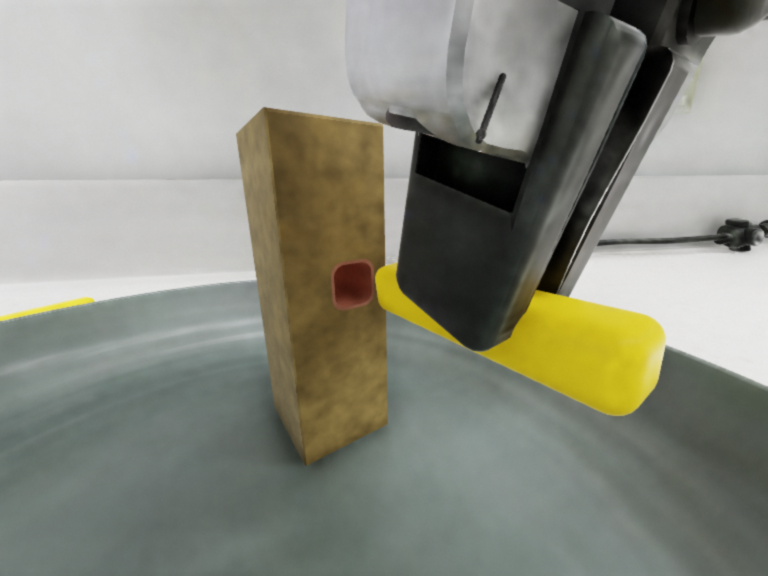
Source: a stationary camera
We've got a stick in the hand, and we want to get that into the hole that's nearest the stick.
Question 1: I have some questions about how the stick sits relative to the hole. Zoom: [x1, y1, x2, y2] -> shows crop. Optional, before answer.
[290, 190, 420, 320]
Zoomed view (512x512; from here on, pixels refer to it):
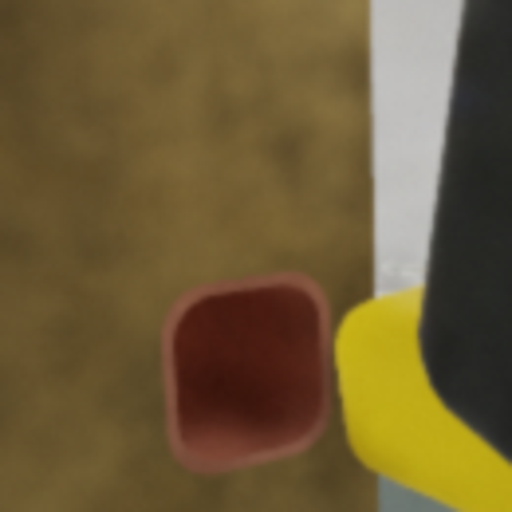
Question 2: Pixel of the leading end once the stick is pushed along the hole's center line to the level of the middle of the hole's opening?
x=307, y=334
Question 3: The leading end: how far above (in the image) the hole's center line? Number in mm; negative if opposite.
4
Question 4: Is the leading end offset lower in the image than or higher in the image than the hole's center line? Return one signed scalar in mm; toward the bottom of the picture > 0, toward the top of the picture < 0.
-4
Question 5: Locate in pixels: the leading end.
x=394, y=366
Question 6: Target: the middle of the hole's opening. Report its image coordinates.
x=251, y=373
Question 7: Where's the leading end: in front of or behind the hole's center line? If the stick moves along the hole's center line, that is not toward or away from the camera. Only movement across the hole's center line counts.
Behind
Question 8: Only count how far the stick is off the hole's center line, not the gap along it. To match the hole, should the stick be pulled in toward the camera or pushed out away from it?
Pulled in
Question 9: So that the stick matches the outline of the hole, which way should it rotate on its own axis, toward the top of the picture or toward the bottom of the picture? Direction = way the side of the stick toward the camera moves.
Up
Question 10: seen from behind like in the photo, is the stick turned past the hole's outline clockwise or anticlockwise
anticlockwise
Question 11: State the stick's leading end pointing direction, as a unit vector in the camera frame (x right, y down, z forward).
[-0.56, -0.21, 0.80]
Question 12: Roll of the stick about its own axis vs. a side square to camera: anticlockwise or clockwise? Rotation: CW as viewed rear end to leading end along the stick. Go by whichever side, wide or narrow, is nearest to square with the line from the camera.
Anticlockwise
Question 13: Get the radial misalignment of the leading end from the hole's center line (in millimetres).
5 mm
